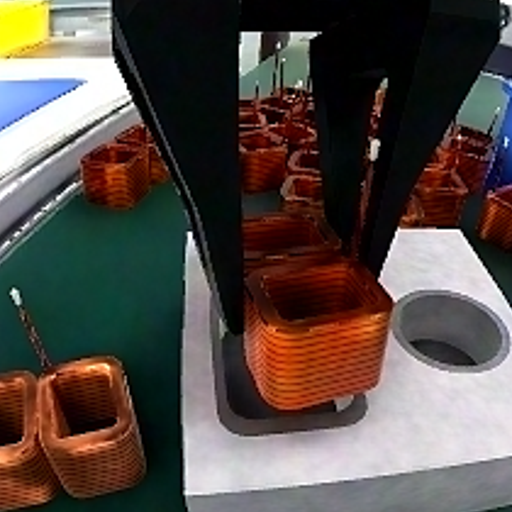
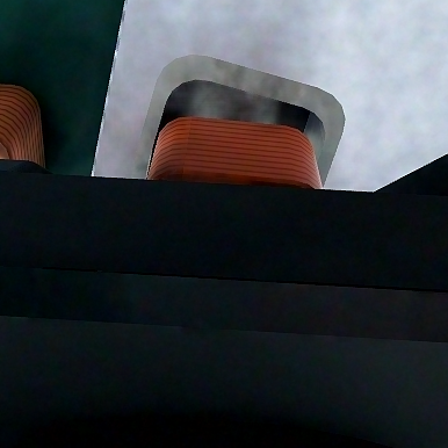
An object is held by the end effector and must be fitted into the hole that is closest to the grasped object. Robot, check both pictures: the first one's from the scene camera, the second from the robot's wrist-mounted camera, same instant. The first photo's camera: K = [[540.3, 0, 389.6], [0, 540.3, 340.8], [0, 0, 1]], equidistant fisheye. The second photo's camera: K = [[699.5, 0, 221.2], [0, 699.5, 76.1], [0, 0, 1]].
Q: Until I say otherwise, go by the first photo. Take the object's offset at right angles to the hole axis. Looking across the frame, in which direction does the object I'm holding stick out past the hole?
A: To the right.

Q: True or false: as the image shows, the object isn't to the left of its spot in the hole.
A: True

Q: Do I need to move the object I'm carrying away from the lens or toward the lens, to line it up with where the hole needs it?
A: I need to move it away from the lens.

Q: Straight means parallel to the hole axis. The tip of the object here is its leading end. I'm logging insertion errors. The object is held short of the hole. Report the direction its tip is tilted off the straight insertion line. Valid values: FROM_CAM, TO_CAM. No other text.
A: TO_CAM

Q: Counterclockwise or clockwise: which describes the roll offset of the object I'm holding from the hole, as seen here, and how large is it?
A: Counterclockwise, 11°.

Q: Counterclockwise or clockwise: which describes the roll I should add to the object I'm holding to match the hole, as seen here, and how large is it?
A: Clockwise, 11°.

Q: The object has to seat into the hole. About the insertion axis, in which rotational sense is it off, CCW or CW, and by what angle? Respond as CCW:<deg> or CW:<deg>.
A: CCW:11
